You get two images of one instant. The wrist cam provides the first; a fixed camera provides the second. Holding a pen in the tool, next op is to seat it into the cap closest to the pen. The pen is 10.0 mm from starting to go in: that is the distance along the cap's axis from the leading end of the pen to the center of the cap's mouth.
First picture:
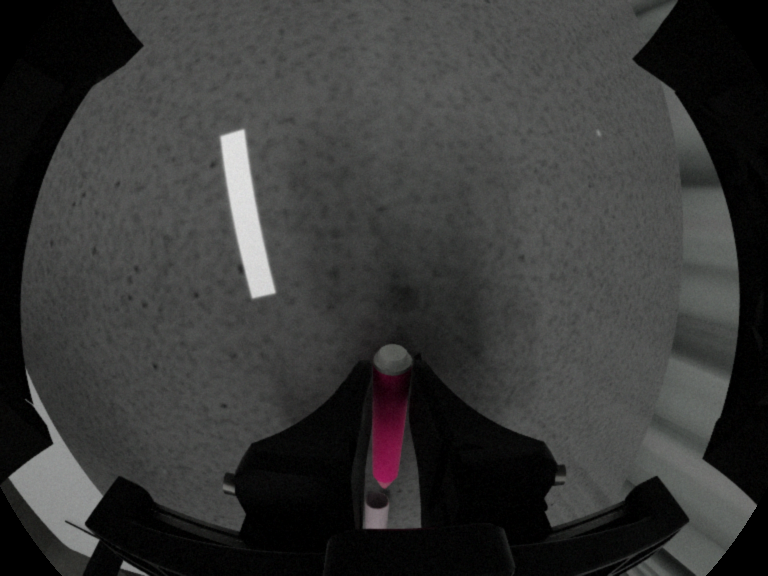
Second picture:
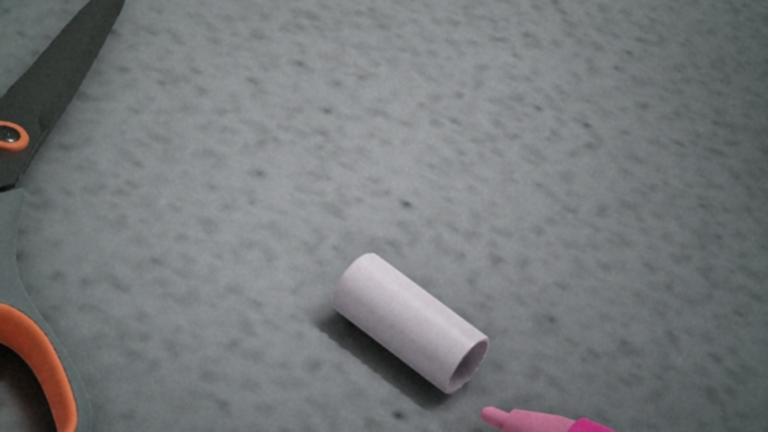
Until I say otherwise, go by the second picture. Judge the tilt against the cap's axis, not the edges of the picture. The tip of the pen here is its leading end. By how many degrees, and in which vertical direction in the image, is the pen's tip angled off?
13° down

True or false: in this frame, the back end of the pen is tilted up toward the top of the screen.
True

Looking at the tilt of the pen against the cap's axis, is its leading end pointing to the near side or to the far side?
far side

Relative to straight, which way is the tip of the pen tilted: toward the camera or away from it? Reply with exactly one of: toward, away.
away

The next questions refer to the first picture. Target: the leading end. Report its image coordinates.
(384, 486)

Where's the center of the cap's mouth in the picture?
(377, 500)

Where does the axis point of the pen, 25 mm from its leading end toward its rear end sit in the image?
(385, 470)

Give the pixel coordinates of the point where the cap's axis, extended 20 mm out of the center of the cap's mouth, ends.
(377, 482)

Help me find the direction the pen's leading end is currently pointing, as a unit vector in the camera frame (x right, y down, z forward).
[-0.03, 0.89, 0.45]

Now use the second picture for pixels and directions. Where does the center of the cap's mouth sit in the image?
(467, 366)

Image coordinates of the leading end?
(483, 412)

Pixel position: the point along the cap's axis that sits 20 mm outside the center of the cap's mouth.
(535, 417)

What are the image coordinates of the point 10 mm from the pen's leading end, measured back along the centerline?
(521, 428)

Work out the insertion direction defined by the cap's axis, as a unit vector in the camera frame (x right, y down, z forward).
[-0.76, -0.55, 0.35]

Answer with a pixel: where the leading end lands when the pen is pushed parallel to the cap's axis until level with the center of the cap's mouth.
(449, 387)

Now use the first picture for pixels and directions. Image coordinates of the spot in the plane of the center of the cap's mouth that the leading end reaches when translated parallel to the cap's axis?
(383, 495)
